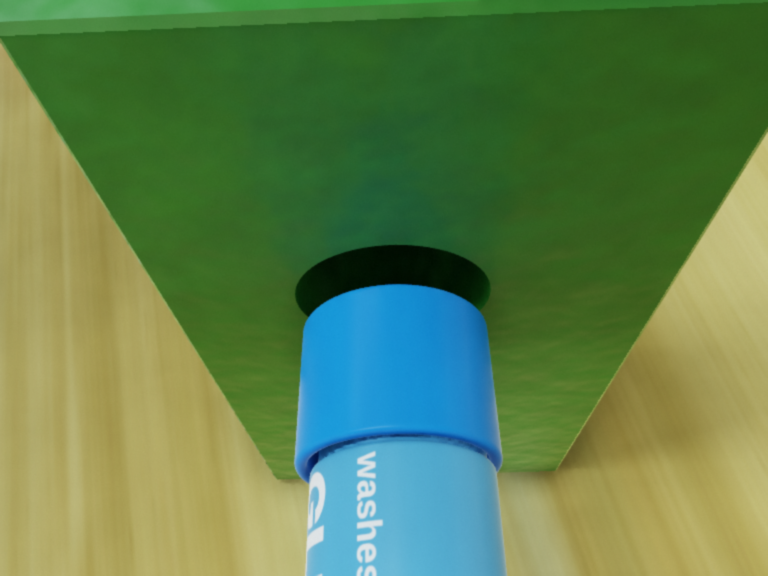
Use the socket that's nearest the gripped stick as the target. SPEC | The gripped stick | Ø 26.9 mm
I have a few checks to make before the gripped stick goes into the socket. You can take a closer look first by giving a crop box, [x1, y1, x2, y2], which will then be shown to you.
[210, 106, 680, 576]
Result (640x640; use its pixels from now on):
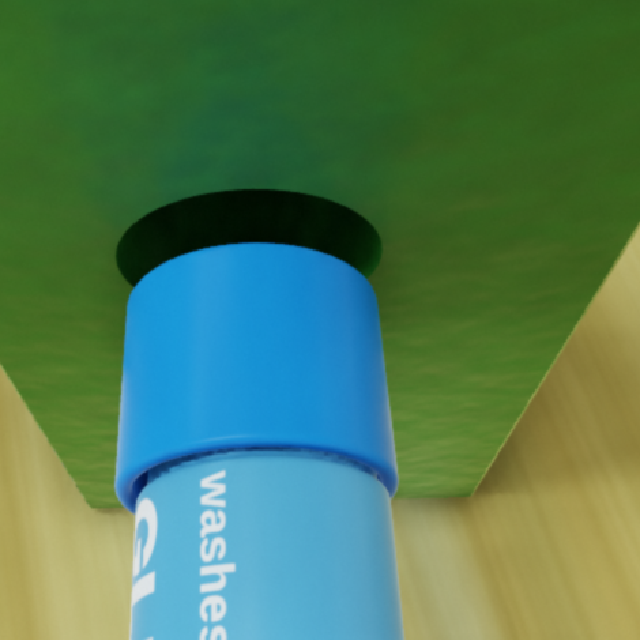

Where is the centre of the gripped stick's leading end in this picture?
x=251, y=308

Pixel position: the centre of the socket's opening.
x=249, y=259

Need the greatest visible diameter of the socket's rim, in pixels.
266 px

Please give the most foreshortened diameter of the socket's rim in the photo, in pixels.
126 px

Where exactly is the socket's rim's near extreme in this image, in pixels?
x=246, y=187

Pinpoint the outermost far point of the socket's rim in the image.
x=250, y=316

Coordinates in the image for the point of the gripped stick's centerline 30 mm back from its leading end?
x=259, y=596

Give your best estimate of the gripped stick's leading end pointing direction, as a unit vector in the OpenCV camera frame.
[-0.01, -0.83, 0.56]

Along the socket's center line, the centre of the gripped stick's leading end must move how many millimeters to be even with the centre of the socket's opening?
4.4 mm

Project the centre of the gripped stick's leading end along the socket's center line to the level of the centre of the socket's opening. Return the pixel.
x=250, y=271

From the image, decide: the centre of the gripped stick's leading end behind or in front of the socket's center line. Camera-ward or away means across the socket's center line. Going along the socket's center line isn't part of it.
behind

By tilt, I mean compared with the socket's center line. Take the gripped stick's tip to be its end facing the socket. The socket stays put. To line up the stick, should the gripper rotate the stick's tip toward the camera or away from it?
Rotate the tip 4° toward the camera.
